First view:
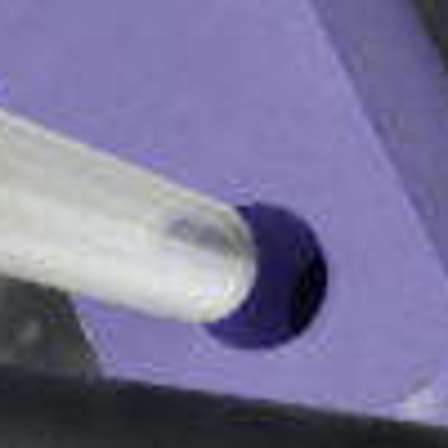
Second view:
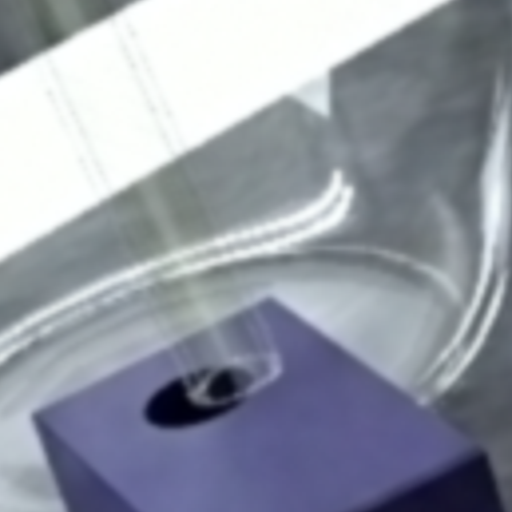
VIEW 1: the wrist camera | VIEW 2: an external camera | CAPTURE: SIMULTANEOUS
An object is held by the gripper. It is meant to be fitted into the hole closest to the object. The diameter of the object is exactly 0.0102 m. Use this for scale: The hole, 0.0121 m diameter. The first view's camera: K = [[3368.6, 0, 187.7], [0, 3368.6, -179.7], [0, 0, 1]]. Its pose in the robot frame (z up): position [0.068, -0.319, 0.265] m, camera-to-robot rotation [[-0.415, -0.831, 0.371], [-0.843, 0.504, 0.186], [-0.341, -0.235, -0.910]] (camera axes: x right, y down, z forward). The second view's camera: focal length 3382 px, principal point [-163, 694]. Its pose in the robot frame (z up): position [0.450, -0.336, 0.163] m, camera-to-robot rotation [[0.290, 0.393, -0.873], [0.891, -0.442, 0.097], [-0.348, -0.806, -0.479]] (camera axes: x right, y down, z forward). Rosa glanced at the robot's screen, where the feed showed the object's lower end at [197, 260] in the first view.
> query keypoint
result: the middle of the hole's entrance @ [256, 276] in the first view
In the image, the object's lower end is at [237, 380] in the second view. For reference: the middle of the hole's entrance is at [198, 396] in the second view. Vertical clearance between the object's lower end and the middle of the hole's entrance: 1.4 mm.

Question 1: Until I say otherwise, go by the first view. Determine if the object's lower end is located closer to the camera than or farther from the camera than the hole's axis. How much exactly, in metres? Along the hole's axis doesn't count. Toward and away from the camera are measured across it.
Farther, 0.0049 m
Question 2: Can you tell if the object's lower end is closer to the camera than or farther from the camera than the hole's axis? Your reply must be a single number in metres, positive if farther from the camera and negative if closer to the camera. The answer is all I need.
0.0049
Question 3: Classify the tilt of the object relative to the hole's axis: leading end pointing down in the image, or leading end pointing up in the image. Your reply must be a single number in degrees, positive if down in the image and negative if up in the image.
0
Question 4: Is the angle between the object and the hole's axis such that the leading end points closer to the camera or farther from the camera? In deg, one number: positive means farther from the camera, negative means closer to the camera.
6
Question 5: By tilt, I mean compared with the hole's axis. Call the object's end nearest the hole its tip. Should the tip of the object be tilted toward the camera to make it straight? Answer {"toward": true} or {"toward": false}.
{"toward": true}
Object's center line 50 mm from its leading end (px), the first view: [19, 200]
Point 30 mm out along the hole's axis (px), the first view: [125, 231]
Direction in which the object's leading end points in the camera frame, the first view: [0.24, 0.21, 0.95]
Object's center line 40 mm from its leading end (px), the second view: [82, 44]
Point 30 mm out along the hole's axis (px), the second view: [111, 145]
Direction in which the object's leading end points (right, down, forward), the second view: [0.44, 0.80, 0.41]
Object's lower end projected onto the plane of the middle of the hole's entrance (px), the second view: [241, 391]
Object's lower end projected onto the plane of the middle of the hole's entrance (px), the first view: [202, 262]
